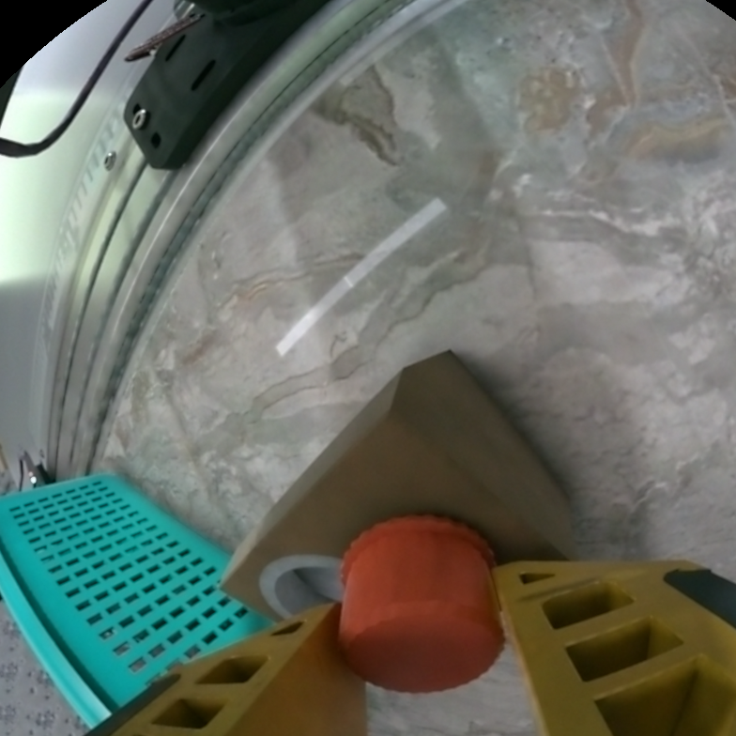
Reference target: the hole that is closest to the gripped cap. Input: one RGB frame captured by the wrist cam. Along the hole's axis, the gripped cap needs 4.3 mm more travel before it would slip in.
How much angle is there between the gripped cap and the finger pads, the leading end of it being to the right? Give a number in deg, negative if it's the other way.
0

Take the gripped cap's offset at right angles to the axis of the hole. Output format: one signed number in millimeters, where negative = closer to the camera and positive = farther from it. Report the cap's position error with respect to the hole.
-27.4

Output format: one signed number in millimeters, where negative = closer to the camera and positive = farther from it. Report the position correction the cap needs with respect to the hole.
27.4

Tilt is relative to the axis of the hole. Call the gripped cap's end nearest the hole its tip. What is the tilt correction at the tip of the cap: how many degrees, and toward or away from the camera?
9° toward the camera

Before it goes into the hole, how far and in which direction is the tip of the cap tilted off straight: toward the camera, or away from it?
9° away from the camera
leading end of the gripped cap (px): (418, 576)
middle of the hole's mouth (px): (335, 606)
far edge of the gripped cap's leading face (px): (405, 622)
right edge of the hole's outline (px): (399, 619)
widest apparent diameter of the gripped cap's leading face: 154 px
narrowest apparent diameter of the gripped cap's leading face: 107 px
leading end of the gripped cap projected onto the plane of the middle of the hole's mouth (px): (420, 560)
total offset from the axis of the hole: 32.8 mm
